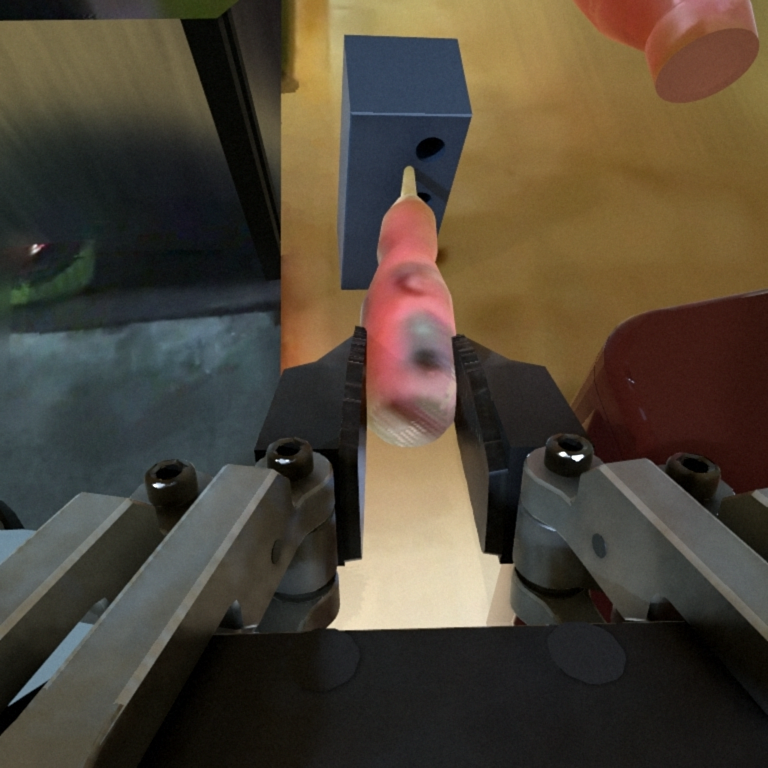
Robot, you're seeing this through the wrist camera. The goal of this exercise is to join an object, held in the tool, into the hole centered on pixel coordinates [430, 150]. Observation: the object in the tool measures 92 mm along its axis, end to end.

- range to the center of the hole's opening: 18.3 cm
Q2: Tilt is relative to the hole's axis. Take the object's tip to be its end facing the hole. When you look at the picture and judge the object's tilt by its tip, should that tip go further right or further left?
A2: The tip should go further left.
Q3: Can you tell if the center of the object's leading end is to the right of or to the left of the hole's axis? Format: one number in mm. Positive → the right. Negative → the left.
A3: -7.2
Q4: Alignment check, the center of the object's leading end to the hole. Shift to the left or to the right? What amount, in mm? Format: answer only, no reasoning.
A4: right, 7.2 mm
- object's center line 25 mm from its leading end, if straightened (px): (417, 239)
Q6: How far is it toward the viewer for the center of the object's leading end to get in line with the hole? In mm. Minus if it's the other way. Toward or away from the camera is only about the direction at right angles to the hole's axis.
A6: 5.1
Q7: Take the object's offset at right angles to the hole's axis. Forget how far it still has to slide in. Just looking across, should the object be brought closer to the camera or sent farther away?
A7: closer
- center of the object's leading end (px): (408, 171)
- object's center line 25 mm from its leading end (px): (410, 223)
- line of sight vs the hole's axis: 46°
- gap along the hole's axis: 1.6 mm
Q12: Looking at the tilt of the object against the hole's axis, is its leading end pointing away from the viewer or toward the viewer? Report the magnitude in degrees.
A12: away, 15°
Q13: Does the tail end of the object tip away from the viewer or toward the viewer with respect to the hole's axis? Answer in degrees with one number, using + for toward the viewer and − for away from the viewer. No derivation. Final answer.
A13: 15
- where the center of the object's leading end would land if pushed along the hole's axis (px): (408, 167)
